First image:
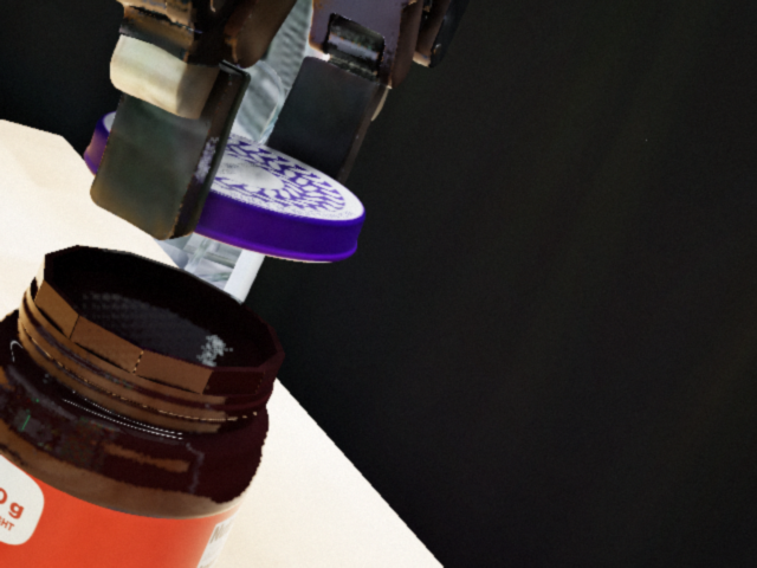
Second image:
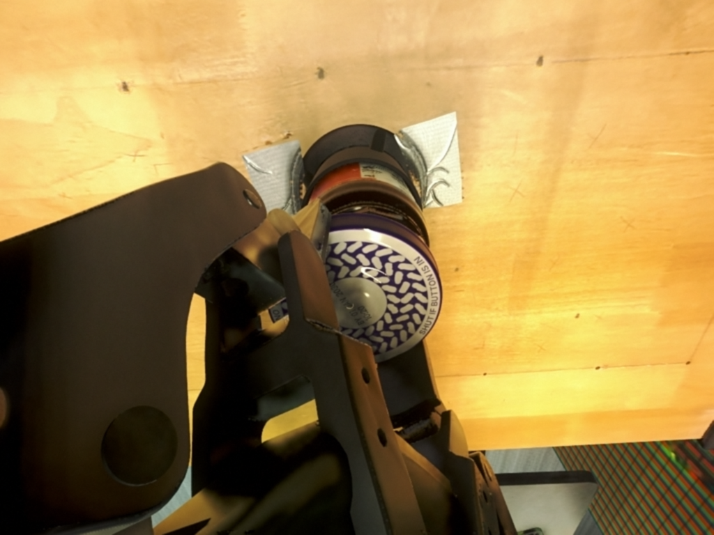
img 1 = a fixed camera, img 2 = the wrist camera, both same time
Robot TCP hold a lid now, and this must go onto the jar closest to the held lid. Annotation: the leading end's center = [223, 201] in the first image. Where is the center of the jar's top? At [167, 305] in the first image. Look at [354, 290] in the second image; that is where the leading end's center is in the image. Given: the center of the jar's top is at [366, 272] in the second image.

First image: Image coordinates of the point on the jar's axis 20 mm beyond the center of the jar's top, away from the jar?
[200, 228]
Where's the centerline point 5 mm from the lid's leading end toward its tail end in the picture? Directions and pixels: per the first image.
[230, 181]
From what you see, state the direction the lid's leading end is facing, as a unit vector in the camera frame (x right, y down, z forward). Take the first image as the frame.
[-0.36, 0.89, 0.27]
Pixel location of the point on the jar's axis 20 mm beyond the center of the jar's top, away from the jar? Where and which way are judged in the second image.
[369, 295]
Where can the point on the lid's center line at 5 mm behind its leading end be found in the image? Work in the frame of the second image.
[354, 298]
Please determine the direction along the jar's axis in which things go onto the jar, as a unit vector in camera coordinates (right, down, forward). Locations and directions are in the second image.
[-0.02, -0.48, 0.88]
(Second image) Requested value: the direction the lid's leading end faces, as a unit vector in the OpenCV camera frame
[0.00, -0.53, 0.85]
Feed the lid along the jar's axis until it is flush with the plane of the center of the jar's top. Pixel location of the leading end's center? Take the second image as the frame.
[353, 260]
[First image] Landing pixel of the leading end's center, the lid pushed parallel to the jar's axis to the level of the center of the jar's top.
[181, 298]
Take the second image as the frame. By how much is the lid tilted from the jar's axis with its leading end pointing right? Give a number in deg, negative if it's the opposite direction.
+1
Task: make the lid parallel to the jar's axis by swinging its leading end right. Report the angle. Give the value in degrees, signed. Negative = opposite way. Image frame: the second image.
-1
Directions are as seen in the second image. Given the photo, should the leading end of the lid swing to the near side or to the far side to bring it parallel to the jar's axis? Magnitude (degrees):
4° to the far side
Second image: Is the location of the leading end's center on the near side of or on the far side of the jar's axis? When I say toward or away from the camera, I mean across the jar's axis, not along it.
near side
